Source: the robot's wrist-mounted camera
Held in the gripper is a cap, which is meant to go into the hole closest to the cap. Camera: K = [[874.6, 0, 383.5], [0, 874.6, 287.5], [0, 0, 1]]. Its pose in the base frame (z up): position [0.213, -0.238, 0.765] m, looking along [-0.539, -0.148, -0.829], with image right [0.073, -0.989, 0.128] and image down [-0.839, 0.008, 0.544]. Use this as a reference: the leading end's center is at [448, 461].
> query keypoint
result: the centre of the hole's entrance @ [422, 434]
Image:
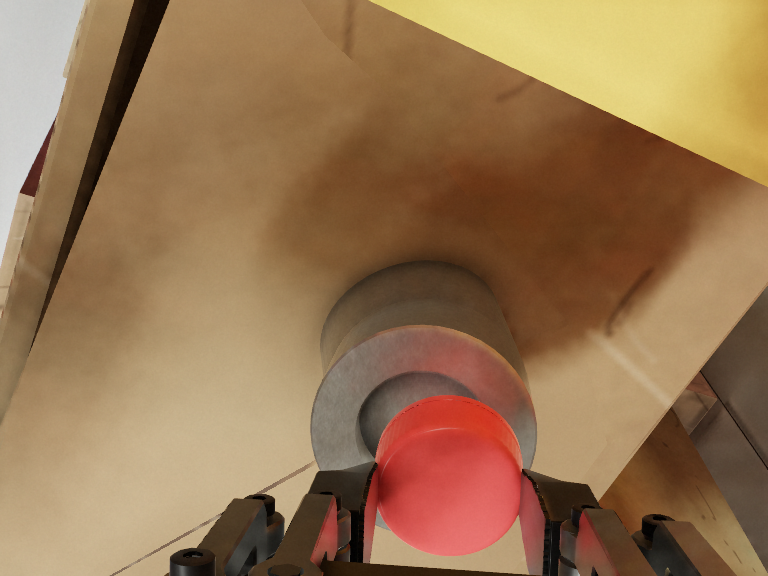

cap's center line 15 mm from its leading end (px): [448, 488]
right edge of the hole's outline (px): [490, 440]
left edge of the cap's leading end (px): [376, 455]
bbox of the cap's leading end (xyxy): [376, 394, 521, 525]
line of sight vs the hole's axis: 23°
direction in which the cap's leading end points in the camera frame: [0.08, -0.28, 0.96]
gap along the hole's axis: 0.0296 m
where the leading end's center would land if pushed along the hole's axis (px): [450, 419]

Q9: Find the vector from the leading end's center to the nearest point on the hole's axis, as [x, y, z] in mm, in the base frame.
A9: [-5.8, 8.2, -0.1]

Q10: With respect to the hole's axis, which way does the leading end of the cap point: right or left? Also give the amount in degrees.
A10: left, 1°

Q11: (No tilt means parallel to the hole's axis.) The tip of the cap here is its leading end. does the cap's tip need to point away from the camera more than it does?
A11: yes

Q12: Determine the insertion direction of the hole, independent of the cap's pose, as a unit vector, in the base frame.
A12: [-0.31, -0.23, -0.92]

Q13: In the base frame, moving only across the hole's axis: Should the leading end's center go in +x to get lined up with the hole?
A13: no

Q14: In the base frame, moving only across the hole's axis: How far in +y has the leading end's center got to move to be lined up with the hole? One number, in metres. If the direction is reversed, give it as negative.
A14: +0.0082

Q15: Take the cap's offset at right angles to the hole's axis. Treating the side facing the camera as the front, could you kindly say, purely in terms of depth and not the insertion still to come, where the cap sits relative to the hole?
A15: In front of it
